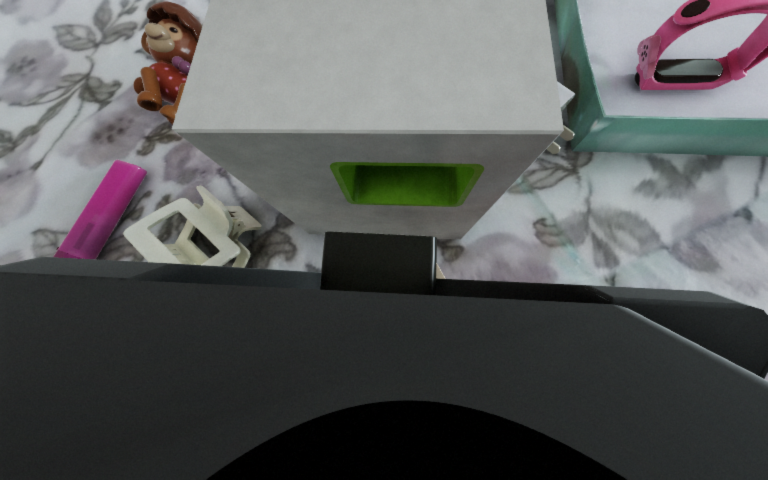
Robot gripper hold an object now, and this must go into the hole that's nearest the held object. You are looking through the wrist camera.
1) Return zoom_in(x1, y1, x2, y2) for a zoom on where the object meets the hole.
zoom_in(300, 110, 570, 380)
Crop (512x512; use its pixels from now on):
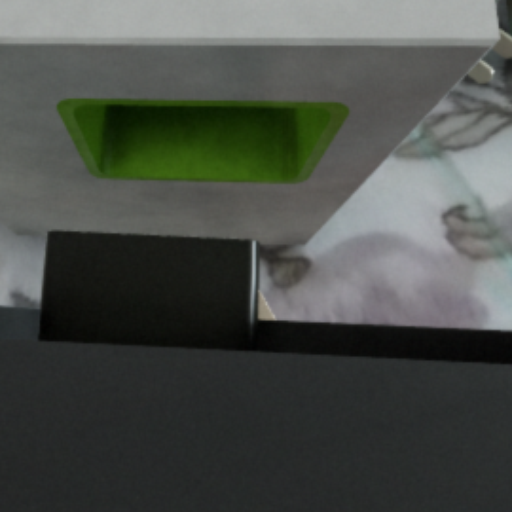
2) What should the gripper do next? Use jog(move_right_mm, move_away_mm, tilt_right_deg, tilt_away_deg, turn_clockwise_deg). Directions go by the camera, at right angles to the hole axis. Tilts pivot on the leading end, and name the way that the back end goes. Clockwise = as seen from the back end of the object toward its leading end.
jog(7.9, -16.5, 0, -6, -3)
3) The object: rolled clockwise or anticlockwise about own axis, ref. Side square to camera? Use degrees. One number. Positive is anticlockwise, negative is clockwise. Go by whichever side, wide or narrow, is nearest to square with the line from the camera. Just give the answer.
1
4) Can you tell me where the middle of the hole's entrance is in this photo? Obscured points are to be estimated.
(198, 148)
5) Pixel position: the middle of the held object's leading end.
(154, 244)
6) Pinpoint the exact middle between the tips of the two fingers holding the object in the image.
(148, 343)
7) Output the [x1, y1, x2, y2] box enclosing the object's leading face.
[42, 227, 263, 257]
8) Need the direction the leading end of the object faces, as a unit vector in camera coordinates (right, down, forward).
[0.05, -0.99, 0.14]
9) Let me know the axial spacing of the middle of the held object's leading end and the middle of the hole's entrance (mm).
15 mm
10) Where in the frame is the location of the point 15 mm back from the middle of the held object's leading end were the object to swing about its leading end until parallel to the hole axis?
(150, 314)
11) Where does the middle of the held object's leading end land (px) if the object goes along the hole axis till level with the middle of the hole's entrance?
(157, 179)
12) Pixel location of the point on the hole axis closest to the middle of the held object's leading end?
(195, 223)
